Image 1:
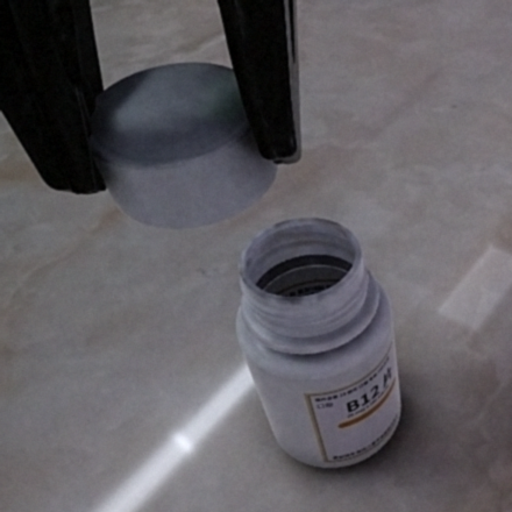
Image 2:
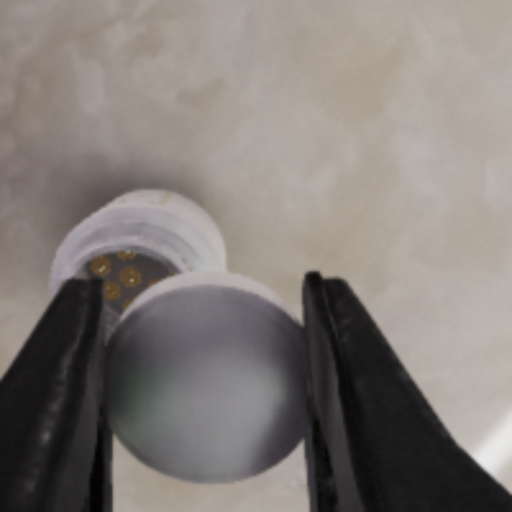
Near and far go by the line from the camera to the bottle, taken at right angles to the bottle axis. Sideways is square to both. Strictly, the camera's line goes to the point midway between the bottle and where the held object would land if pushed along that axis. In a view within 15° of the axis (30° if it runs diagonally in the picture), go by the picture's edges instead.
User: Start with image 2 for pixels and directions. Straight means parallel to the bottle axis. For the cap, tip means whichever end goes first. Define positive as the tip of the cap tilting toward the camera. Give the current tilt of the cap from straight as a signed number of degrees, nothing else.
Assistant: -3

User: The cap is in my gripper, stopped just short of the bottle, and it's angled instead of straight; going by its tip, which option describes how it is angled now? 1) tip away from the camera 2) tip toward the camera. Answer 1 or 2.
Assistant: 1

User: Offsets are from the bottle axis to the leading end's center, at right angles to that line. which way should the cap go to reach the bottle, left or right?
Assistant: left

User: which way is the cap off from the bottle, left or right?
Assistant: right
